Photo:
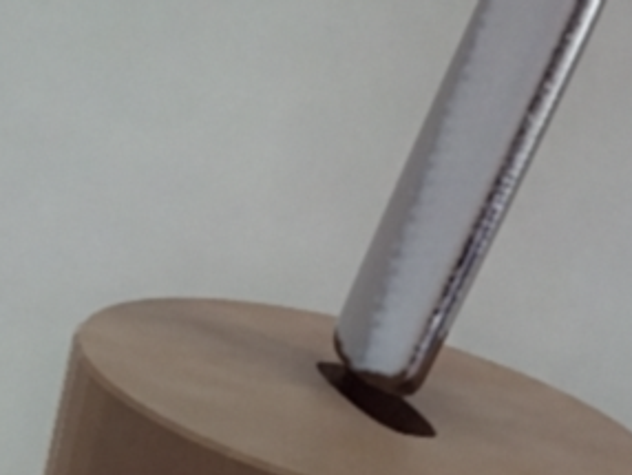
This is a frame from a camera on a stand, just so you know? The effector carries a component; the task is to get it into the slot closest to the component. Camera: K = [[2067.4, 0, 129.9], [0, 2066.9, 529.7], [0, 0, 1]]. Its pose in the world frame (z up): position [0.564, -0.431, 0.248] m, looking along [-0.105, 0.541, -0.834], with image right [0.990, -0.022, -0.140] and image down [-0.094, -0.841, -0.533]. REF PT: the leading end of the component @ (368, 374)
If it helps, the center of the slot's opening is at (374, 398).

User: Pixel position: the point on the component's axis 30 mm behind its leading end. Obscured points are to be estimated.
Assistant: (488, 111)

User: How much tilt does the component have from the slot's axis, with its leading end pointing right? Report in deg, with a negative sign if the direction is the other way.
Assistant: -8.8

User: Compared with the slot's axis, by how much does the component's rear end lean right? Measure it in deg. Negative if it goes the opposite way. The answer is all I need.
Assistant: +8.8

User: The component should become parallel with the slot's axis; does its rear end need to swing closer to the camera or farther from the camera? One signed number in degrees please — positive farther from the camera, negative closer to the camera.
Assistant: -4.7

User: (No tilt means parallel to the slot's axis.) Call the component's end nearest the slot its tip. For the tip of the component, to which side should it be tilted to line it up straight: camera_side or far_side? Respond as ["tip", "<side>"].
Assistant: ["tip", "far_side"]

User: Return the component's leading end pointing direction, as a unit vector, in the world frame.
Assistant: [-0.49, -0.58, -0.66]

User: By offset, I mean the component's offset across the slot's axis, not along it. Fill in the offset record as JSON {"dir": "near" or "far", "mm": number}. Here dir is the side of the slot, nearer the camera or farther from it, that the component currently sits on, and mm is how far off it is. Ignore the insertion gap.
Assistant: {"dir": "far", "mm": 2.8}

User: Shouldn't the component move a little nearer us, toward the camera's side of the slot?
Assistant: Yes

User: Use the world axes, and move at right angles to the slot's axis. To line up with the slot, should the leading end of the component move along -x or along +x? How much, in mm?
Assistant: +x, 0.9 mm

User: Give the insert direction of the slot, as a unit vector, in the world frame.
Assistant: [-0.34, -0.57, -0.75]

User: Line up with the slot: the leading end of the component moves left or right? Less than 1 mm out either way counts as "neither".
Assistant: Right

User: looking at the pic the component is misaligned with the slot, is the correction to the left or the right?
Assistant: to the right

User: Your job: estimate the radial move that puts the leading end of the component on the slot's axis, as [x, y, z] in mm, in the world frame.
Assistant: [0.9, -2.5, 1.5]
